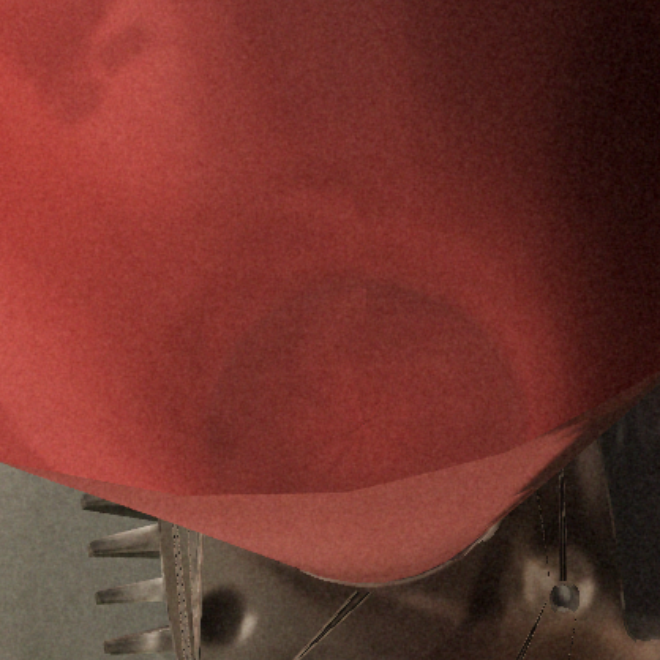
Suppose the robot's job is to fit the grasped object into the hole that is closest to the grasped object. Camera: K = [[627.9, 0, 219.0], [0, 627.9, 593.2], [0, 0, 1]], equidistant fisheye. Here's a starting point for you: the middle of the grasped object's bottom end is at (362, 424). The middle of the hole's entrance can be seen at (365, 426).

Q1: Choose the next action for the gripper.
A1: Swing the grasped object's top 4° down in the image, pivoting on its bottom. Then guide it straight in.

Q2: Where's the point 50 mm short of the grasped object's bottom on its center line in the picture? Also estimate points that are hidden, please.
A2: (317, 229)

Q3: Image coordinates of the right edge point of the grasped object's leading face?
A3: (519, 424)

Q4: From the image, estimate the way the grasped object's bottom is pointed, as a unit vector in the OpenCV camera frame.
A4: [0.28, 0.03, 0.96]

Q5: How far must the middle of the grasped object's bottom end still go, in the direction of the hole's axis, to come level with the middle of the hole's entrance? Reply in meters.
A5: Hard to tell when looking along the axis: roughly 0.0000 to 0.0040 m. A side view would settle it.

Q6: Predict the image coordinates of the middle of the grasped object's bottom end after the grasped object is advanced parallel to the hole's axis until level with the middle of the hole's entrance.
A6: (364, 427)
